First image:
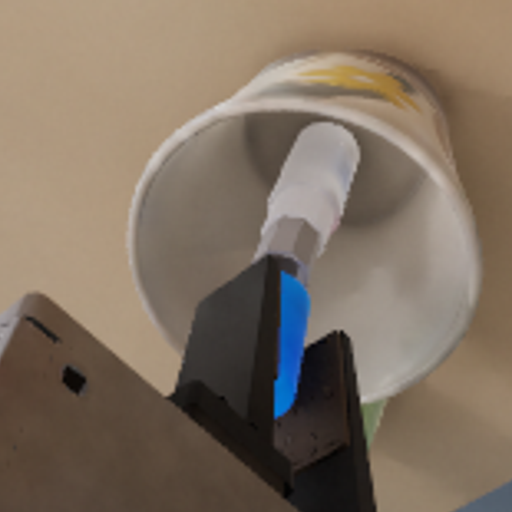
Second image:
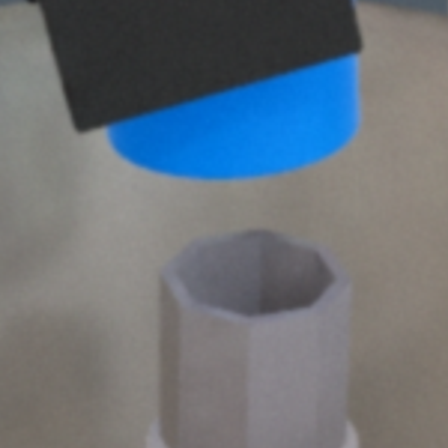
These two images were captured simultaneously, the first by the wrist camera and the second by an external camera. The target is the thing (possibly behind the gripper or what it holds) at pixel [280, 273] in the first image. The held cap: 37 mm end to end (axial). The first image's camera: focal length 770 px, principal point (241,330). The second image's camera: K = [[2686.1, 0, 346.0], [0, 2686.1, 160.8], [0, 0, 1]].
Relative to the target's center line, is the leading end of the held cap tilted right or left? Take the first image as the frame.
Left

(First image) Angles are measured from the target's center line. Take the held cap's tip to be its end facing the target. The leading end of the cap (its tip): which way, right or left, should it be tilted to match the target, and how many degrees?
Right, 5°
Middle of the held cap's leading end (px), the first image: (270,301)
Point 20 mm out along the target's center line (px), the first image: (264,313)
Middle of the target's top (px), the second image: (255,275)
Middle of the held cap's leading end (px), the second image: (233,127)
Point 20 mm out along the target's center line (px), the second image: (259,93)
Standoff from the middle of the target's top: 17.4 mm
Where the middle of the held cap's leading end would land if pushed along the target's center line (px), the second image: (231,285)
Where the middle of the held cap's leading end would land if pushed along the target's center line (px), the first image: (283,266)

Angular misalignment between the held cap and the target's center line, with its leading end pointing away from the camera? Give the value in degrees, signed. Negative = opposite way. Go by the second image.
-3

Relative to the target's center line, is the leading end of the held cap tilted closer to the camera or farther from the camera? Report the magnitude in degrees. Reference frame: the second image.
Closer, 3 degrees
